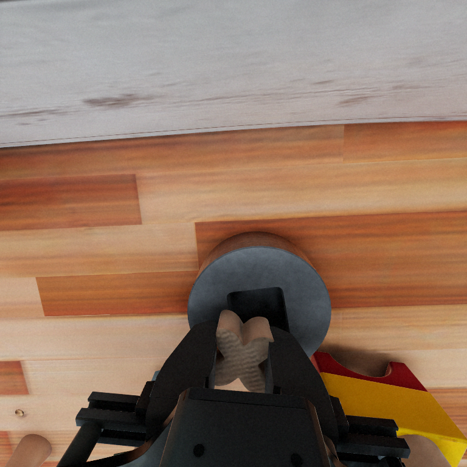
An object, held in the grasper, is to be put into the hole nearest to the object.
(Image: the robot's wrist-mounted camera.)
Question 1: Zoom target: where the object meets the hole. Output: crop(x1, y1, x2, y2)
crop(150, 250, 320, 420)
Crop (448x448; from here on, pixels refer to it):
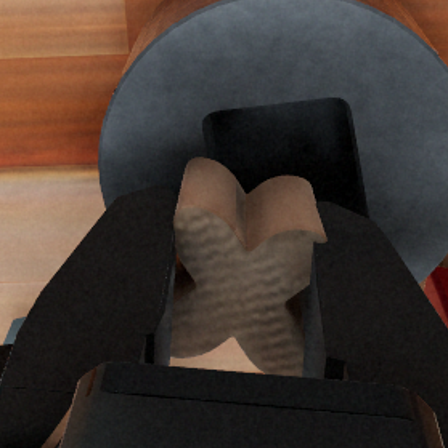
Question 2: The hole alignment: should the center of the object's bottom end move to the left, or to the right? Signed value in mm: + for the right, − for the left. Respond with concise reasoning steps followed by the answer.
Leading end at (241, 231), hole at (286, 172)
Gap along the axis ≈ 3.2 mm
Pushed straight in, it lands at (241, 221)
Its miss has a component of 47.3 px to the left
Scale that way ≈ 5.15 px/mm
Offset = 47.3 / 5.15 = 9.2 mm
Final answer: 9.2
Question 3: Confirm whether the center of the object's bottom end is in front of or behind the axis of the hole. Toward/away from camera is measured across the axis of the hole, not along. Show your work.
Leading end at (241, 231), hole at (286, 172)
Gap along the axis ≈ 3.2 mm
Pushed straight in, it lands at (241, 221)
Its miss has a component of 47.7 px away from the viewer
Scale that way ≈ 4.58 px/mm
Offset = 47.7 / 4.58 = 10.4 mm
Final answer: Behind
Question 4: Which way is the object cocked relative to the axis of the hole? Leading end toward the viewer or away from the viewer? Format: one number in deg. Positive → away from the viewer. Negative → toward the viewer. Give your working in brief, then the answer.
If it were straight, the object would be seen about 34° from end-on
It's seen about 23° from end-on
Its rear end leans 34 - 23 = 11° toward the viewer, so its leading end points away from the viewer
Final answer: 11
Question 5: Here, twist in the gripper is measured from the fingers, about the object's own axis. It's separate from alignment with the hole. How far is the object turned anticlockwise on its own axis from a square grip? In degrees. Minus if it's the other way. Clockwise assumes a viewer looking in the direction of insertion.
-5
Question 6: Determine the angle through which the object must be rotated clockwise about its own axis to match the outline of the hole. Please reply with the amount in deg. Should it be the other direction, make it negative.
-19
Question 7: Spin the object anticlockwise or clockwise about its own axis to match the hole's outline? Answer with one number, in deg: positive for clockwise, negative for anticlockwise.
-19
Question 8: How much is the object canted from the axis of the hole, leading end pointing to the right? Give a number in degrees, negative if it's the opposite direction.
-1
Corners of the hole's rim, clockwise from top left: (199, 113), (351, 91), (370, 229), (225, 248)
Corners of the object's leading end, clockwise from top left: (187, 154), (317, 177), (294, 307), (165, 284)
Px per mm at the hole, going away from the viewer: 4.7
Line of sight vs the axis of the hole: 30 deg
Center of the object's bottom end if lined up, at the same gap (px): (287, 181)
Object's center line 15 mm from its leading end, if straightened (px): (240, 283)
